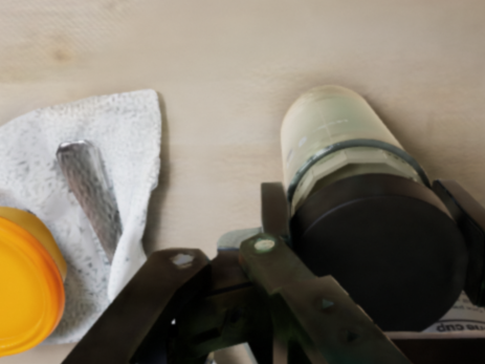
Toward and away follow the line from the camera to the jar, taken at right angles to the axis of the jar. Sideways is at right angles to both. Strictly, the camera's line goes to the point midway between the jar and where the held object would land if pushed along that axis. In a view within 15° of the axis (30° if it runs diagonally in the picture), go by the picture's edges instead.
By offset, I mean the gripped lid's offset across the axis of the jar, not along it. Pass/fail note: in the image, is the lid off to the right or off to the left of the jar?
Off to the left
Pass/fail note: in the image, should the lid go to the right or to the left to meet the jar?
To the right
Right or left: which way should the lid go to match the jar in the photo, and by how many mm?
Right, 2 mm
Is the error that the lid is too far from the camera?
Yes
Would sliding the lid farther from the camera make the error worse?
Yes
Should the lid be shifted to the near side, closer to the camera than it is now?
Yes
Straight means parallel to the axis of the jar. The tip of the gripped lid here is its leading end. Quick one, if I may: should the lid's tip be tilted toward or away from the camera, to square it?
Away
